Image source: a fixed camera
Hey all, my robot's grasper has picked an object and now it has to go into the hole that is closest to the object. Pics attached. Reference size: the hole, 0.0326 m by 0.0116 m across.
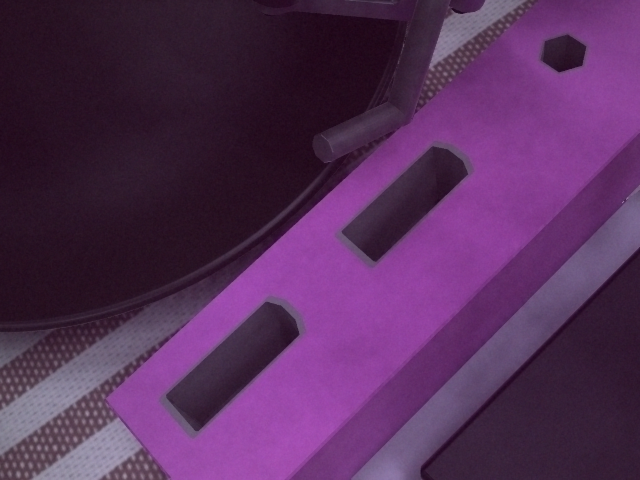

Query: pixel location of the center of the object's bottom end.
(363,138)

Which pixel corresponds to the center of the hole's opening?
(407,200)

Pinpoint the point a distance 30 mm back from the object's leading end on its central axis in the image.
(397,19)

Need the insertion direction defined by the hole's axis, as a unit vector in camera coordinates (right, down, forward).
[0.17, 0.42, 0.89]

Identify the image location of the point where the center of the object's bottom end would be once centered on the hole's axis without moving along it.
(399,155)

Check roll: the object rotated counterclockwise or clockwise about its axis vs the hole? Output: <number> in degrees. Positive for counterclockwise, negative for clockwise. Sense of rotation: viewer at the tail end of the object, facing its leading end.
0

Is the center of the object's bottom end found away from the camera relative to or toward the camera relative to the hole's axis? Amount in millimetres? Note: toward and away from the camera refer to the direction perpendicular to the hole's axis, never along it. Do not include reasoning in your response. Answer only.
Away, 6.2 mm

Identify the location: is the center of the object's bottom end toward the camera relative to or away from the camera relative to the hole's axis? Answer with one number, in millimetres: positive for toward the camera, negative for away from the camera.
-6.2

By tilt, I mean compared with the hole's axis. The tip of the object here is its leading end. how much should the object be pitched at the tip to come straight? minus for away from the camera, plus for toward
-16°

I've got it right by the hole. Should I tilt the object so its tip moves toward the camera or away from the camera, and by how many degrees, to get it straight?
Tip away from the camera, 16°
